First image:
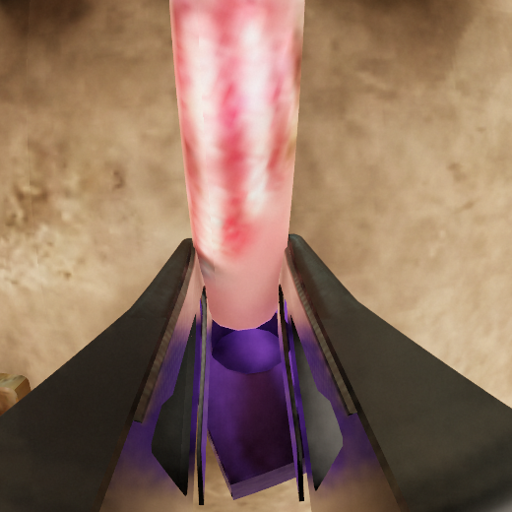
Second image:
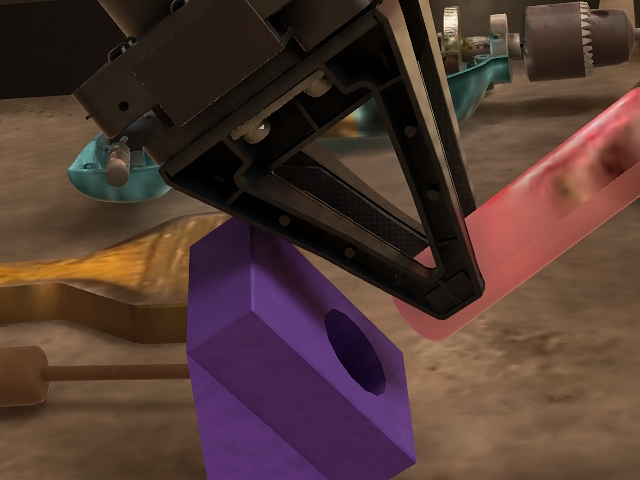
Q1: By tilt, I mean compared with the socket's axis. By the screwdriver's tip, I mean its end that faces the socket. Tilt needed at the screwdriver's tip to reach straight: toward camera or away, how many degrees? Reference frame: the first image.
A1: Toward, 4°

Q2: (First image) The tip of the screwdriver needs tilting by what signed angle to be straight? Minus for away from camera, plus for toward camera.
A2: +4°

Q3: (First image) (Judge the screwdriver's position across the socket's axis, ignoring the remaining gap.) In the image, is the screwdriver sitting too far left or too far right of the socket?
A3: Left
